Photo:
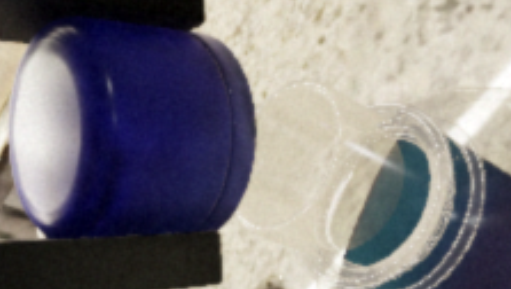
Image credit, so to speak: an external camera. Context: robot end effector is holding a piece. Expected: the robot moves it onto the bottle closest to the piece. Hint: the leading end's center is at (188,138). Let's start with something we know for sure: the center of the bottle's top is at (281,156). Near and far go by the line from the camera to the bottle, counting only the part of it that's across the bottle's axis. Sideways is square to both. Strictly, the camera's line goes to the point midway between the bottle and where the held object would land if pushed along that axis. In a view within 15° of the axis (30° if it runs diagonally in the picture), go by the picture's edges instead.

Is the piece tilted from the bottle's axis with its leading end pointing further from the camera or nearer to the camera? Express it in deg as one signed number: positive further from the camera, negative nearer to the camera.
8
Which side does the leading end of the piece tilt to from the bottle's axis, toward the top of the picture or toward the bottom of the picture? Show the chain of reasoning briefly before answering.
Leading end at (188,138)
20 mm back along its center line: (68,133)
If it were straight, that would be at (71,86)
The difference has a component of 44.0 px toward the bottom of the picture
At about 7.53 px/mm, that's 44.0 / 7.53 = 5.8 mm
Its back end leans asin(5.8 / 20) = 17° that way, so its leading end points toward the top of the picture
So: up
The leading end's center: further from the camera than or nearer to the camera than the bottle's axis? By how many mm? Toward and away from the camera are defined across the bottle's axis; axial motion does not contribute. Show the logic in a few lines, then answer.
Leading end at (188,138), bottle at (281,156)
Gap along the axis ≈ 12.7 mm
Pushed straight on, it lands at (250,165)
Its miss has a component of 24.0 px further from the camera
Scale that way ≈ 3.86 px/mm
Offset = 24.0 / 3.86 = 6.2 mm
So: further, 6.2 mm
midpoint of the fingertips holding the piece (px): (175,139)
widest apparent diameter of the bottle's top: 168 px
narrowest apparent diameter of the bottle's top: 103 px
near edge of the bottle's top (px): (333,179)
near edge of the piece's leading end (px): (255,164)
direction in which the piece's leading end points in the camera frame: [0.79, -0.06, 0.61]
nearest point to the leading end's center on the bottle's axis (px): (218,126)
